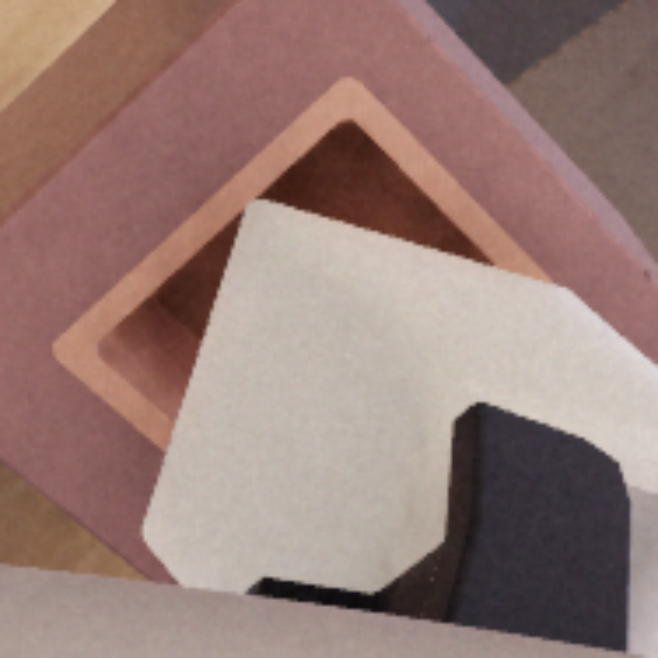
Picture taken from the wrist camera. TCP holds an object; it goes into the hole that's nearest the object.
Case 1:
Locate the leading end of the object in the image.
[356, 408]
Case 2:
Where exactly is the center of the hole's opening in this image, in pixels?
[337, 347]
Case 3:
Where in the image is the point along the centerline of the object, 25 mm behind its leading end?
[435, 488]
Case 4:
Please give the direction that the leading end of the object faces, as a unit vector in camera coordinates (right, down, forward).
[-0.35, -0.28, 0.89]
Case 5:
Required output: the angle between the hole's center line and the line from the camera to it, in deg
25°
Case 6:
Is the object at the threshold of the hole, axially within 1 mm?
No
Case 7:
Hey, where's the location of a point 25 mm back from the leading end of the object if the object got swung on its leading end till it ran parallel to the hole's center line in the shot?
[391, 530]
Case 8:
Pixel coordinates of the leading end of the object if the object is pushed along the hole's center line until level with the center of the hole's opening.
[339, 348]
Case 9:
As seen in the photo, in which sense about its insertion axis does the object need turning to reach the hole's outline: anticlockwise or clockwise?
clockwise
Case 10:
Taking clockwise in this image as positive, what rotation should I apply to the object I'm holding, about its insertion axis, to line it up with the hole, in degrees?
+27°
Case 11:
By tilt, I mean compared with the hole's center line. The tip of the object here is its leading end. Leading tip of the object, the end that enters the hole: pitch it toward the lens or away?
Toward the lens
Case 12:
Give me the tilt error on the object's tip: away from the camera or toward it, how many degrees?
Away from the camera, 6°
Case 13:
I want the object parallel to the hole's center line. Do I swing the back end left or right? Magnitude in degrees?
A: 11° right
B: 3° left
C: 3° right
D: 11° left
D
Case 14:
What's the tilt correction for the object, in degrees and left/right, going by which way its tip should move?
11° right
